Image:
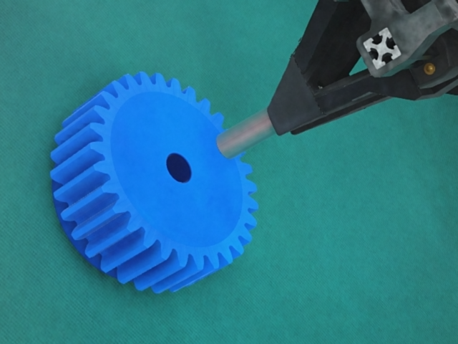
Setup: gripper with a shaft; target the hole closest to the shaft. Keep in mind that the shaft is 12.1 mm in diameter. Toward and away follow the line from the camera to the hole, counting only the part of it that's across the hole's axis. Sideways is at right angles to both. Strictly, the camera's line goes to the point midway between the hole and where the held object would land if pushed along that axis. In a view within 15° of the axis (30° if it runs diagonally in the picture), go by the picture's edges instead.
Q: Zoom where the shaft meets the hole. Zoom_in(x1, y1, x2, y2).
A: zoom_in(130, 80, 290, 240)
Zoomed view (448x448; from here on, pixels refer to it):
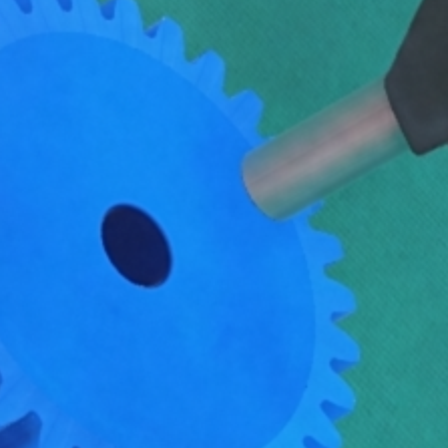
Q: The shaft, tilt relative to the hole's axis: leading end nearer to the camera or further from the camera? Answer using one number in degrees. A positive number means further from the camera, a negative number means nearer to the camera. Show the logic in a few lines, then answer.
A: If it were straight, the shaft would be seen about 51° from end-on
It's seen about 59° from end-on
Its back end leans 59 - 51 = 8° further from the camera, so its leading end points nearer to the camera
Answer: -8
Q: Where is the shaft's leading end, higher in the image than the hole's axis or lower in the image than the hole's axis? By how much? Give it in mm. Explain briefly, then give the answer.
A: Leading end at (265, 187), hole at (137, 245)
Gap along the axis ≈ 29.5 mm
Pushed straight in, it lands at (144, 263)
Its miss has a component of 19.1 px toward the bottom of the picture
Scale that way ≈ 6.22 px/mm
Offset = 19.1 / 6.22 = 3.1 mm
Answer: 3.1 mm lower
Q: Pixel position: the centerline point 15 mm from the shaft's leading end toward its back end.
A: (338, 145)
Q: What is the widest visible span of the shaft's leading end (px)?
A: 78
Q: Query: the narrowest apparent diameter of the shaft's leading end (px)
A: 40
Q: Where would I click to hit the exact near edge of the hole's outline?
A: (112, 261)
